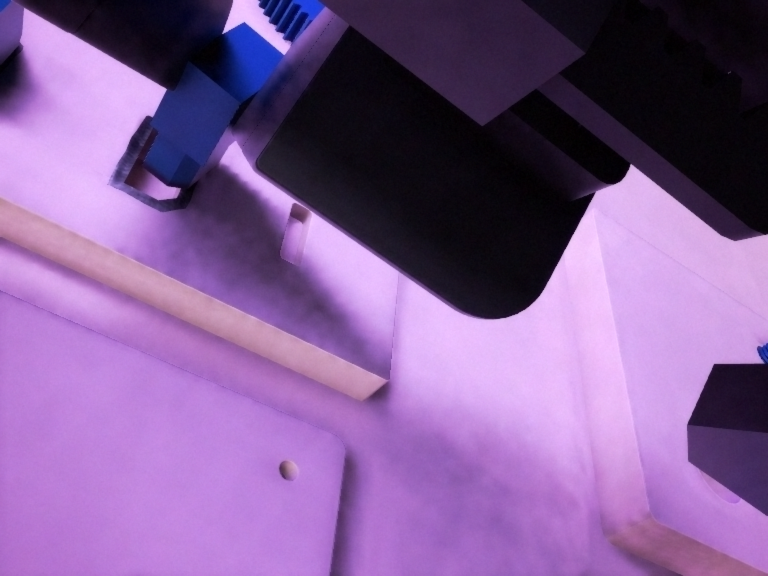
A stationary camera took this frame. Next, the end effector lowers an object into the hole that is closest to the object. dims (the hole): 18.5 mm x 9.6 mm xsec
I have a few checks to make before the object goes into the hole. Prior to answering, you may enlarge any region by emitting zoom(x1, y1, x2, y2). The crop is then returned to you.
zoom(90, 30, 310, 250)
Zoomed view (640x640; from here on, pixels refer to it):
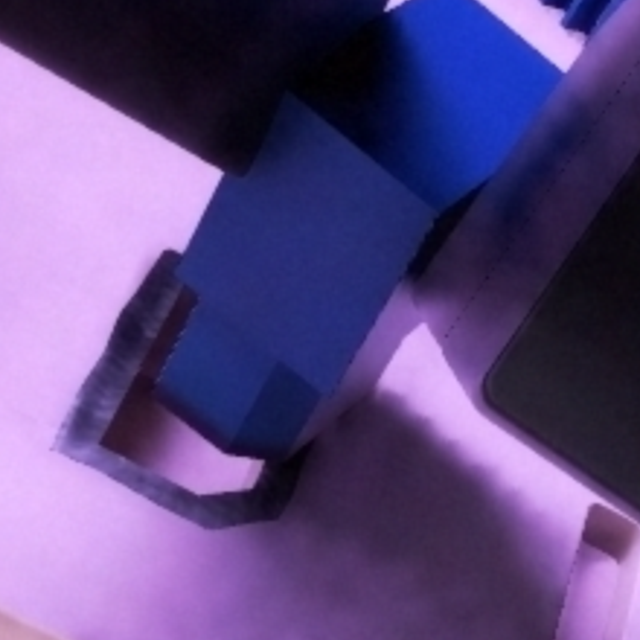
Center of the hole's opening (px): (213, 393)
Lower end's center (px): (278, 381)
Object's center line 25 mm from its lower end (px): (441, 93)
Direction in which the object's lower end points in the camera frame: [-0.55, 0.56, 0.62]
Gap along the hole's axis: 2.6 mm
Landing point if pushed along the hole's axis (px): (263, 407)
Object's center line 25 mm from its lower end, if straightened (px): (444, 97)
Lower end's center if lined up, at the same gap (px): (227, 366)
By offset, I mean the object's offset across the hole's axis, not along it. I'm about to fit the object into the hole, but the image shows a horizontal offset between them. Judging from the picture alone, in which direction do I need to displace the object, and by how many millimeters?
Left, 3.1 mm.
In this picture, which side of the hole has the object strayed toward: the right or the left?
It has strayed toward the right.
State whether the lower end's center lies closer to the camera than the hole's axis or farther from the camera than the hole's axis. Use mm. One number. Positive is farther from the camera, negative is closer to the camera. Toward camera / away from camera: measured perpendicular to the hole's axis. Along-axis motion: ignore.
1.3
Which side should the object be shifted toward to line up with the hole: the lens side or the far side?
the lens side
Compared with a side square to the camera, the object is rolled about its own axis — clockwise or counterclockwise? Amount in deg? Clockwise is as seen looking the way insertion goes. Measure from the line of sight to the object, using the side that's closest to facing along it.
Clockwise, 14°
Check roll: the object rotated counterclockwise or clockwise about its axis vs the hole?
Clockwise
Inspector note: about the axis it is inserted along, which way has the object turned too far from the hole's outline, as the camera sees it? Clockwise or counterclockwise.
clockwise
